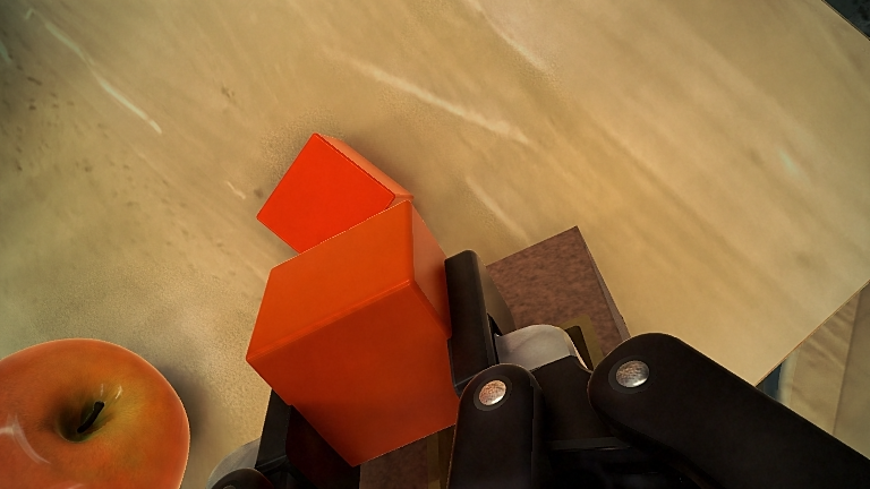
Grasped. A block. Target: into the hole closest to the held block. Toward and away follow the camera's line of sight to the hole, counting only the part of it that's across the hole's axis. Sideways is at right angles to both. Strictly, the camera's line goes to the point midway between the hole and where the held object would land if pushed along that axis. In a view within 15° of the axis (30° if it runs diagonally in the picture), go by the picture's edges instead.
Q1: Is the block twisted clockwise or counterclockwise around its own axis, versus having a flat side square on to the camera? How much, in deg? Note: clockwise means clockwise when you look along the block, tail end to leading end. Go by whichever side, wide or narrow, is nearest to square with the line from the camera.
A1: Clockwise, 23.8 degrees
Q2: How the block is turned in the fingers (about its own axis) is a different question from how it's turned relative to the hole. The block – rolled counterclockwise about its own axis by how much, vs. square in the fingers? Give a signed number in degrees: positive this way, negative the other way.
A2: +0.7
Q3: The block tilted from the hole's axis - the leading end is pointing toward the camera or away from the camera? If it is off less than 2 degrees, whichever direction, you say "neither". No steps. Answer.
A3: neither
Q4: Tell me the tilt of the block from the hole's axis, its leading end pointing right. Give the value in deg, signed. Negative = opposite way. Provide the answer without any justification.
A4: +0.5
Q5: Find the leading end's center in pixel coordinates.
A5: (420, 388)
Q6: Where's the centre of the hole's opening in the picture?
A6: (514, 405)
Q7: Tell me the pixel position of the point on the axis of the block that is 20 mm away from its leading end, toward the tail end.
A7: (368, 320)
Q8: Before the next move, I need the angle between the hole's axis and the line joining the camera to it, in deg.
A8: 45.8 degrees
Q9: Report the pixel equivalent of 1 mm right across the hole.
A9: 4.6
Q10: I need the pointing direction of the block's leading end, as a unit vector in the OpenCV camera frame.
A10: [0.48, 0.74, 0.48]
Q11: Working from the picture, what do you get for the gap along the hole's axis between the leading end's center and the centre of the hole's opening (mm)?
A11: 18 mm
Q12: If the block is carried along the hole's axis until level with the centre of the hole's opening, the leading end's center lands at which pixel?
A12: (460, 440)
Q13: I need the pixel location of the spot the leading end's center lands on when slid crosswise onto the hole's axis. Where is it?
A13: (478, 350)
